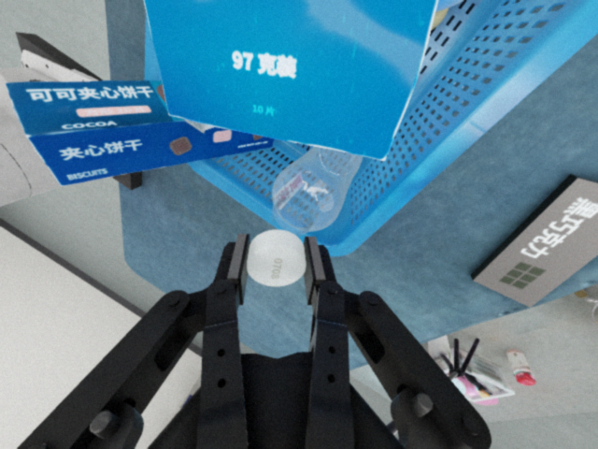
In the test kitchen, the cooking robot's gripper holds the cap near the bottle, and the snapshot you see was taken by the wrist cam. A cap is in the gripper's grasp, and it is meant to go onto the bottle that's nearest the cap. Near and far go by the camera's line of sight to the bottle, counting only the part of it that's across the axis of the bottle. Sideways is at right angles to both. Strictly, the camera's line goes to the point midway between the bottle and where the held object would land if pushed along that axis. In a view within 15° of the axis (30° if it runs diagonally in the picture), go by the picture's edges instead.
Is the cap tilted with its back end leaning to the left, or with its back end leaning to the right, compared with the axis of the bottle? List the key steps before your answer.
Leading end at [276, 249]
10 mm back along its center line: [276, 261]
If it were straight, that would be at [270, 259]
The difference has a component of 6.1 px to the right
At about 1.6 px/mm, that's 6.1 / 1.6 = 3.8 mm
Its back end leans asin(3.8 / 10) = 22° that way, so its leading end points to the left
Answer: Right
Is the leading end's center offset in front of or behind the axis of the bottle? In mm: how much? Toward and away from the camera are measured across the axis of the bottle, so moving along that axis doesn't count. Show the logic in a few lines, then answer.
Leading end at [276, 249], bottle at [289, 220]
Gap along the axis ≈ 20.4 mm
Pushed straight on, it lands at [288, 232]
Its miss has a component of 10.2 px away from the viewer
Scale that way ≈ 1.05 px/mm
Offset = 10.2 / 1.05 = 9.7 mm
Answer: Behind, 9.7 mm
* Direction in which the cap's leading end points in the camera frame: [-0.07, -0.60, 0.80]
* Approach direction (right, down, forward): [0.35, -0.53, 0.78]
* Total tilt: 24°
